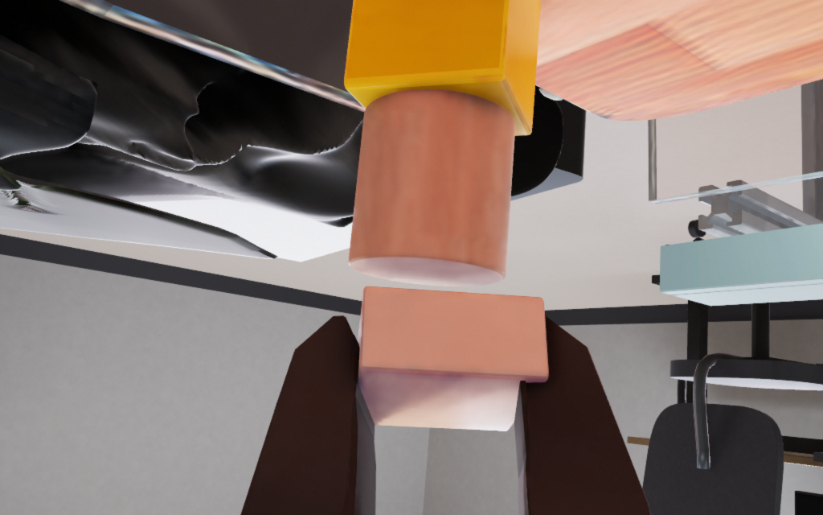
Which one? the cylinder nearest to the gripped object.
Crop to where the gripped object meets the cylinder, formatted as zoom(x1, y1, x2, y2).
zoom(250, 110, 610, 470)
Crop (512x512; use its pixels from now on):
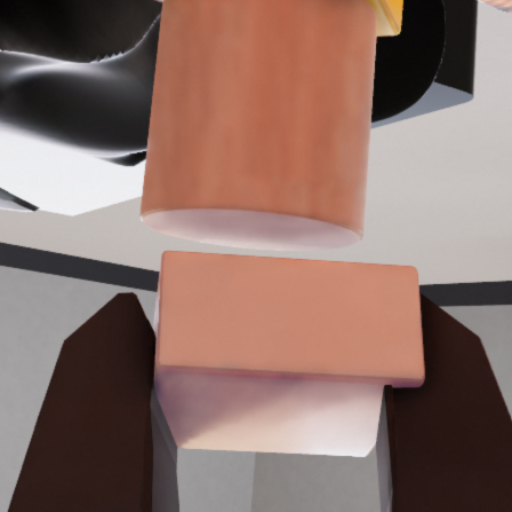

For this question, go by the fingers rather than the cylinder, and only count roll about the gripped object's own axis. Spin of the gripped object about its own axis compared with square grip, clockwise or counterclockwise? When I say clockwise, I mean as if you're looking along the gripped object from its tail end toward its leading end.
clockwise

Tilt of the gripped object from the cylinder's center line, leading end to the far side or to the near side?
far side

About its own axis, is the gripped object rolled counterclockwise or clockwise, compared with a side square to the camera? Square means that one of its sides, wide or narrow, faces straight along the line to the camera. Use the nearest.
clockwise

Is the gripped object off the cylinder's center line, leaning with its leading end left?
yes

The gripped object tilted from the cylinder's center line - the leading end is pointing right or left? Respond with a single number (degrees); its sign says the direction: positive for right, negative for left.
-4

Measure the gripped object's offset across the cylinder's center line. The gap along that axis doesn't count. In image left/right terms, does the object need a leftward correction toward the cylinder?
Yes

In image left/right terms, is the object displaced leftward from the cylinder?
No

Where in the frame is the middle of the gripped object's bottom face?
(273, 307)

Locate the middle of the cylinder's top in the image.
(250, 232)

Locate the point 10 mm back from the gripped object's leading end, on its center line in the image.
(273, 382)

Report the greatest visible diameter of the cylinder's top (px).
225 px

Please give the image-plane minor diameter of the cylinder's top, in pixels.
38 px

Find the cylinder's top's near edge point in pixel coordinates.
(251, 210)

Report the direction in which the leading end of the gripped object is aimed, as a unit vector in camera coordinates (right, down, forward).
[0.02, -0.87, 0.50]

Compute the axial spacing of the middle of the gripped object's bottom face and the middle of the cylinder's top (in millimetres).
9.5 mm

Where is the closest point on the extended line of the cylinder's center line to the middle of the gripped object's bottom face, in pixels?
(244, 305)

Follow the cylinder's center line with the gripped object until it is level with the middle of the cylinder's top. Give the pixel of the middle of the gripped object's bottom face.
(278, 234)
